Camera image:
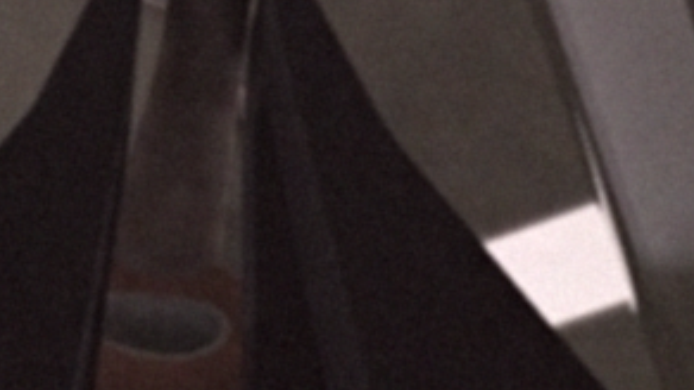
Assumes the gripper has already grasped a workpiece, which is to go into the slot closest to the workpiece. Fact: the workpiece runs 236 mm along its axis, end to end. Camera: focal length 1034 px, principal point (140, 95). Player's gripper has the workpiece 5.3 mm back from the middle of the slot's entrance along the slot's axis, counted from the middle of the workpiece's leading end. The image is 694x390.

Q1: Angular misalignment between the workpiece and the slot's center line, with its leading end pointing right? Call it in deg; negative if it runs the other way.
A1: -7

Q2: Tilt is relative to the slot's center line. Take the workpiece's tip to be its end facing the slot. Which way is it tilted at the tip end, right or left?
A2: left

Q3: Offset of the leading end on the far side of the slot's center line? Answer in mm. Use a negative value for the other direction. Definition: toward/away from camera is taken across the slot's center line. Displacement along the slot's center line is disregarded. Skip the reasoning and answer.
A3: 6

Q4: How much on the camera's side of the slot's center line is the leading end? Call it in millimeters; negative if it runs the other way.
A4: -6

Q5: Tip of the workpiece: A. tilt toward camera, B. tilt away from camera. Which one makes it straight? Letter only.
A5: A

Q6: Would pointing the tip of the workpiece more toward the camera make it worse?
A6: No
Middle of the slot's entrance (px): (153, 324)
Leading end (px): (158, 272)
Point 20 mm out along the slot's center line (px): (146, 249)
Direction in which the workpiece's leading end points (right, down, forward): [-0.05, 0.65, 0.76]
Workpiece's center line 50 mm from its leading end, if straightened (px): (136, 42)
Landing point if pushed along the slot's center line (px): (160, 291)
